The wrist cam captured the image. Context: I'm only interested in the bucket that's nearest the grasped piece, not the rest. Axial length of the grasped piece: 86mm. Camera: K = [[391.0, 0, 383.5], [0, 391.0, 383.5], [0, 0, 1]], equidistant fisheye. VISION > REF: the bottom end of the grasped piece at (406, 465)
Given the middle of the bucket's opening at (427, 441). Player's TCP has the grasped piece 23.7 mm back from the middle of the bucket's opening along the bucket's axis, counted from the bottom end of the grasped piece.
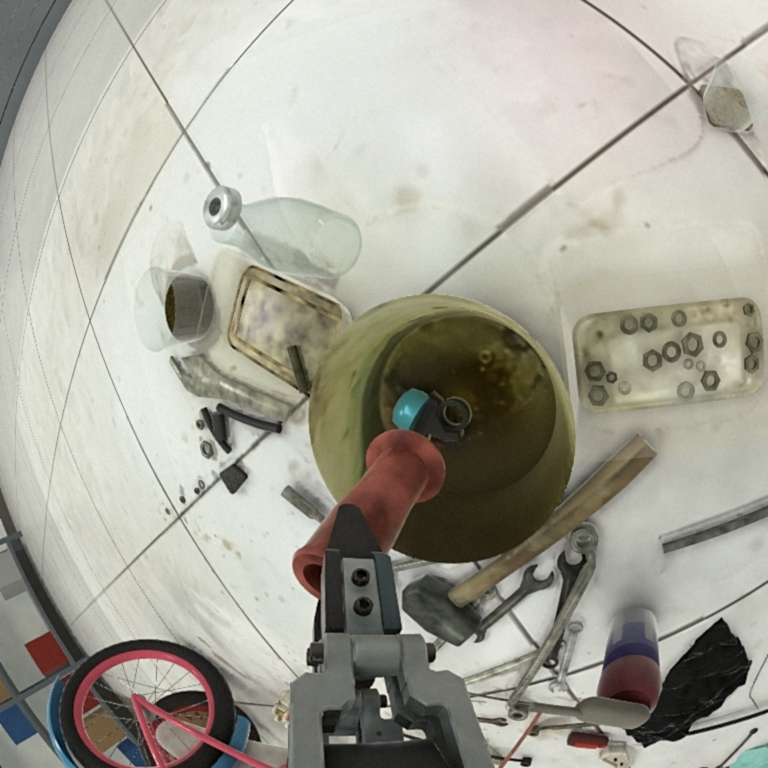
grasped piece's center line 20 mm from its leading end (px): (392, 486)
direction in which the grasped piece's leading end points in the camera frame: [0.38, -0.32, 0.87]
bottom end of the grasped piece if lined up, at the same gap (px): (412, 455)
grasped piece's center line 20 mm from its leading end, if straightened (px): (390, 480)
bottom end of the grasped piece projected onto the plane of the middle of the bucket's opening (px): (421, 451)
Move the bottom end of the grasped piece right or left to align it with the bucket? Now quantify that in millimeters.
3.1 mm right
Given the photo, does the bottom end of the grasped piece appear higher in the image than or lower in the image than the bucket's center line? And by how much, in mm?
6.0 mm lower
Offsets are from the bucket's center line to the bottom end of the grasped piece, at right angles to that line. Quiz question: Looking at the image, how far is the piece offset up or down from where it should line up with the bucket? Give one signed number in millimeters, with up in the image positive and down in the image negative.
-6.0 mm
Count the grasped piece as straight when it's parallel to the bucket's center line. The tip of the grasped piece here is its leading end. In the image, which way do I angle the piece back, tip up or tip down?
Tip down
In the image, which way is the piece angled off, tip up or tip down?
Tip up
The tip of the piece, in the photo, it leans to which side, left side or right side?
left
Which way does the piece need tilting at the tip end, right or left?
Right
